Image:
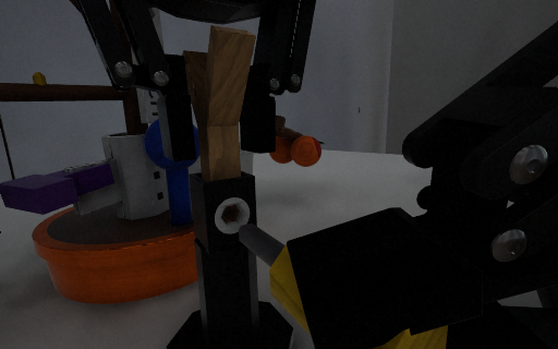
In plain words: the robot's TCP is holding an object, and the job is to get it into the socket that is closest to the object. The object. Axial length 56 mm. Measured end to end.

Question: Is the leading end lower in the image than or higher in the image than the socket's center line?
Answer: Higher
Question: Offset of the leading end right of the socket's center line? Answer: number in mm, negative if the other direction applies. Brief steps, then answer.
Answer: Leading end at [242, 229], socket at [232, 215]
Gap along the axis ≈ 19.6 mm
Pushed straight in, it lands at [220, 211]
Its miss has a component of 12.6 px left
Scale that way ≈ 2.62 px/mm
Offset = 12.6 / 2.62 = 4.8 mm
=> -4.8
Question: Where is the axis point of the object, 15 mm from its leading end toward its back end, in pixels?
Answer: [267, 247]
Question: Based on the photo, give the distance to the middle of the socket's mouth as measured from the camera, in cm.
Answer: 10.5 cm
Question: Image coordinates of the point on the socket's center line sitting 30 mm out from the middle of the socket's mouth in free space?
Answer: [274, 246]
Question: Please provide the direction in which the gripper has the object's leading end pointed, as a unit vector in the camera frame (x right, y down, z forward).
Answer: [-0.53, -0.15, 0.84]
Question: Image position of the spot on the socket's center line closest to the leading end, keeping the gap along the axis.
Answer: [257, 233]
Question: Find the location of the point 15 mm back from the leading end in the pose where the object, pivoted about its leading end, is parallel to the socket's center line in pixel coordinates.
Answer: [267, 248]
